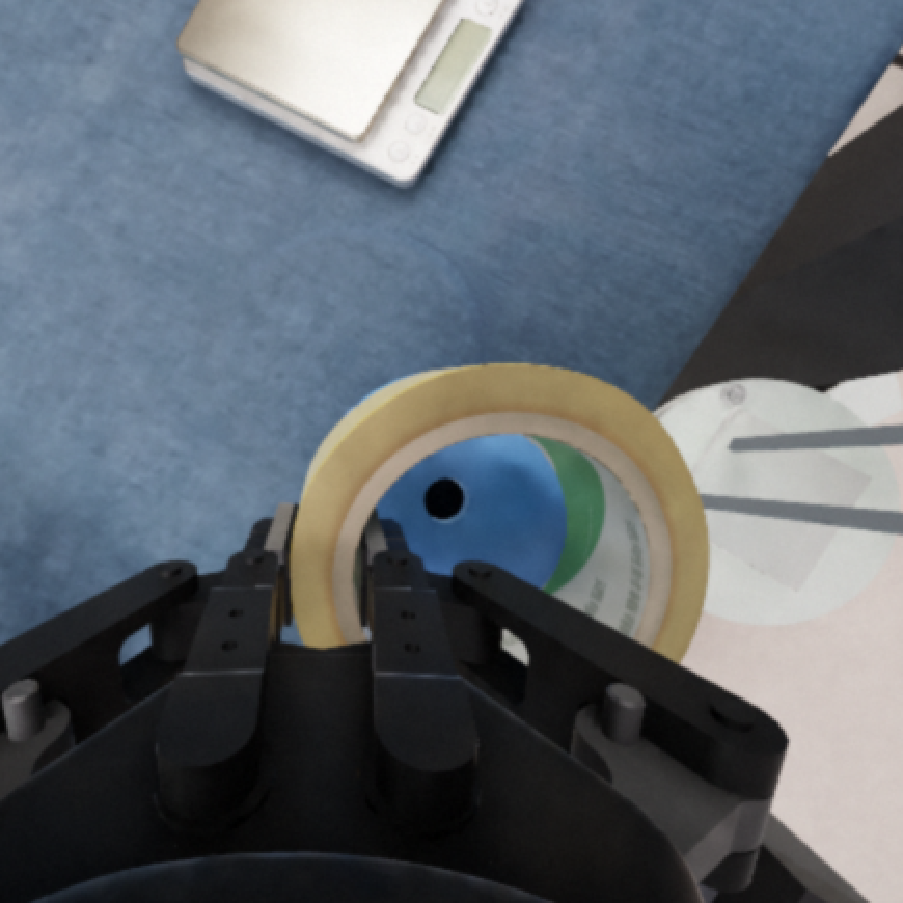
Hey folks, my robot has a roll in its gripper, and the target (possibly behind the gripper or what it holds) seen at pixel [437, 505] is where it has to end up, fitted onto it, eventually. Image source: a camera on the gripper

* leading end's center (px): (454, 522)
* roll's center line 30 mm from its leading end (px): (479, 553)
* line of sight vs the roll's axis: 22.1°
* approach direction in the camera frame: [0.14, 0.04, 0.99]
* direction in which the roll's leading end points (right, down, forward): [0.02, -0.15, 0.99]

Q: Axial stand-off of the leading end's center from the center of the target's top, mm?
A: Hard to tell from nearly end-on: roughly 10 to 31 mm. A look from the side would help.
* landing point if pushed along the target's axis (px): (446, 515)
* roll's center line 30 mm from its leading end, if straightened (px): (467, 534)

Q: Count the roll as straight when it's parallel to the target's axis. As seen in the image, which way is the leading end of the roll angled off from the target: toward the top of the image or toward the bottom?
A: top

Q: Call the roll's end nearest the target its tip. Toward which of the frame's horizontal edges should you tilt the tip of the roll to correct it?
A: Toward the bottom edge

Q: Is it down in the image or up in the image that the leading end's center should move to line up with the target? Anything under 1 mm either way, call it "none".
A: up

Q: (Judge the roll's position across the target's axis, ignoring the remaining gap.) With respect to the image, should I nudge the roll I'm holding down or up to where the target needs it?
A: up

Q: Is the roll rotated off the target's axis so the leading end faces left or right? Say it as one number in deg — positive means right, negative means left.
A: -6.6

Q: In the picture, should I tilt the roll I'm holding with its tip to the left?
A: No
